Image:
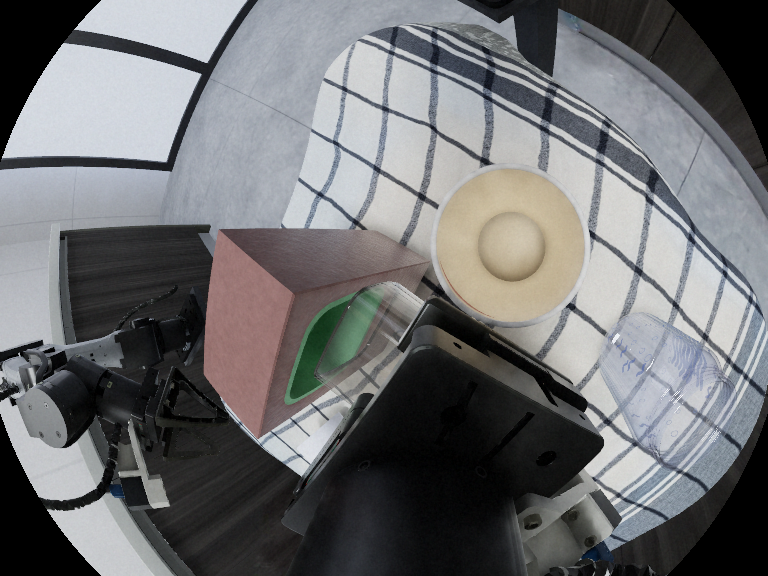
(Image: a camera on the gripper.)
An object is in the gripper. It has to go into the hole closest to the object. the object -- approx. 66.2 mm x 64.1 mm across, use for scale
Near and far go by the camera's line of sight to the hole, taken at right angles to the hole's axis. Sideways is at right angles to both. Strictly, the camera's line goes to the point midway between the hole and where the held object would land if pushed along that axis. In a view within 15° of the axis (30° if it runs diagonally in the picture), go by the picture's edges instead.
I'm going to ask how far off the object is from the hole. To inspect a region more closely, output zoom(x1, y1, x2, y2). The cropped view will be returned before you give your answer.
zoom(240, 200, 470, 430)
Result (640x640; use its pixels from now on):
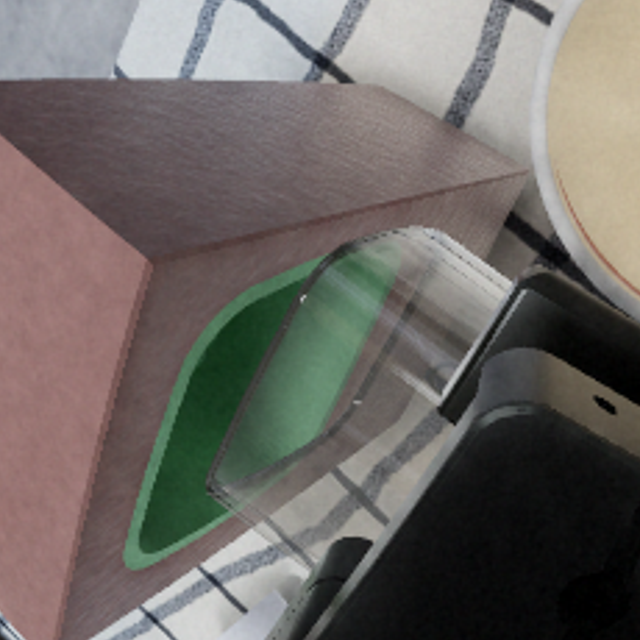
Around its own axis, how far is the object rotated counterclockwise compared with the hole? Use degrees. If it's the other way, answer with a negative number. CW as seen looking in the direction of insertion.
-6.5
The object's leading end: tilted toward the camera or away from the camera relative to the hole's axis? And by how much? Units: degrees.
Toward, 0.5°
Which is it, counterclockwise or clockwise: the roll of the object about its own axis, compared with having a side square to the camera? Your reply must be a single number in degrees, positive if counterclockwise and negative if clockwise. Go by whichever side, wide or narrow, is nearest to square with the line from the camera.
26.5
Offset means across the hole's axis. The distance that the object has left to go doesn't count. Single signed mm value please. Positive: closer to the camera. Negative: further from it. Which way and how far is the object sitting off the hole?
-4
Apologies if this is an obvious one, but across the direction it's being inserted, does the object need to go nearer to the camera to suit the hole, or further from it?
nearer
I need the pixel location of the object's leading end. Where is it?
(331, 357)
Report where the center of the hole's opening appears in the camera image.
(270, 405)
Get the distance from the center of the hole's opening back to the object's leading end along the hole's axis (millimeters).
3 mm
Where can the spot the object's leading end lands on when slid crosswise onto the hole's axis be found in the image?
(281, 414)
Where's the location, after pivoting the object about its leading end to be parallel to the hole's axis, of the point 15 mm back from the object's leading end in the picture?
(386, 397)
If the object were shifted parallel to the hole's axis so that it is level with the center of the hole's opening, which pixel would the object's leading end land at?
(320, 349)
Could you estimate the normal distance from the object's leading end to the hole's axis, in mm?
16 mm
